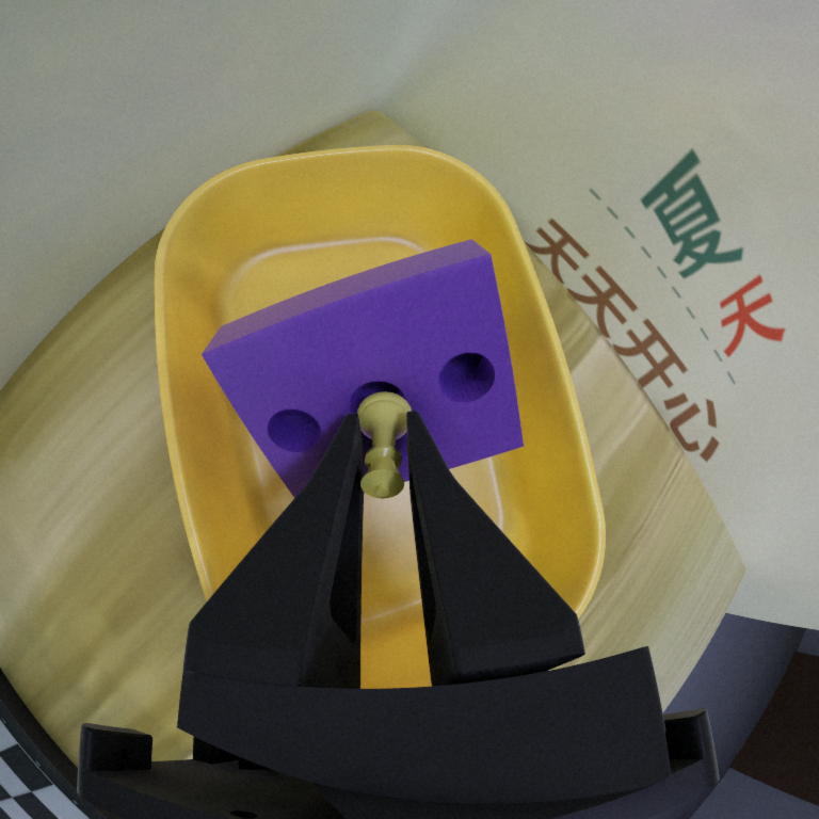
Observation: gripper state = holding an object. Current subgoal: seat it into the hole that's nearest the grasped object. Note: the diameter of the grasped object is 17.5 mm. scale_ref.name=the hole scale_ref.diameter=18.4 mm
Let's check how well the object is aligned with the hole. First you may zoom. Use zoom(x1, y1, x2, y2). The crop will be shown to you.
zoom(300, 370, 480, 550)
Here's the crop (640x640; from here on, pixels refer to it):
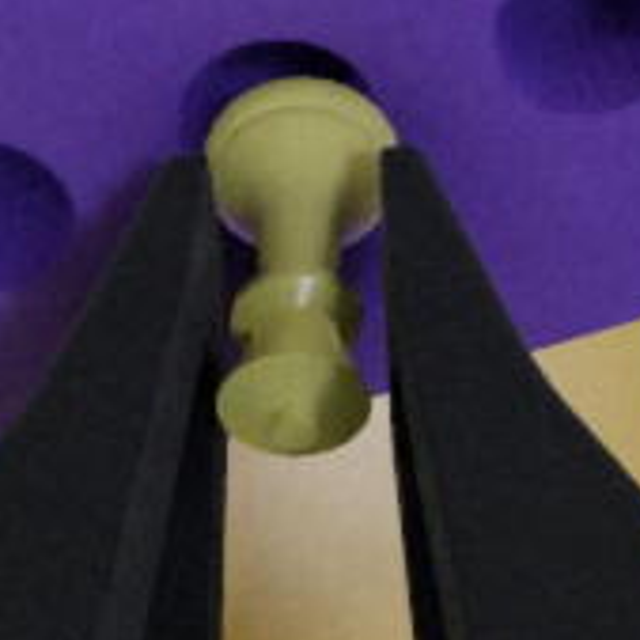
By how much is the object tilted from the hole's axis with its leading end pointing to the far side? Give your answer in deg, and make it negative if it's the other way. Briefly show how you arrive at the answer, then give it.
If it were straight, the object would be seen about 36° from end-on
It's seen about 37° from end-on
Its tail end leans 37 - 36 = 1° to the far side, so its leading end points to the near side
Final answer: -1
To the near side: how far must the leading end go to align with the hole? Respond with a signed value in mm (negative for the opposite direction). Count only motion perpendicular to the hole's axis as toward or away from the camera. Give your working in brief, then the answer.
Leading end at [301, 154], hole at [277, 126]
Gap along the axis ≈ 1.9 mm
Pushed straight in, it lands at [300, 141]
Its miss has a component of 17.2 px to the far side
Scale that way ≈ 9.01 px/mm
Offset = 17.2 / 9.01 = 1.9 mm
Final answer: 1.9
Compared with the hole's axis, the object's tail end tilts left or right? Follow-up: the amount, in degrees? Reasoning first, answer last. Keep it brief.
Leading end at [301, 154]
30 mm back along its center line: [302, 396]
If it were straight, that would be at [326, 392]
The difference has a component of 24.5 px left
At about 13.56 px/mm, that's 24.5 / 13.56 = 1.8 mm
Its tail end leans asin(1.8 / 30) = 3° that way, so its leading end points right
Final answer: 3° left
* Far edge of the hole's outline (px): [284, 207]
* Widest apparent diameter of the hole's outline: 203 px
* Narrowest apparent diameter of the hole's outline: 166 px
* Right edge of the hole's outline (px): [379, 117]
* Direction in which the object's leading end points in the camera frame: [-0.05, -0.59, 0.81]
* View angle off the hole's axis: 35°
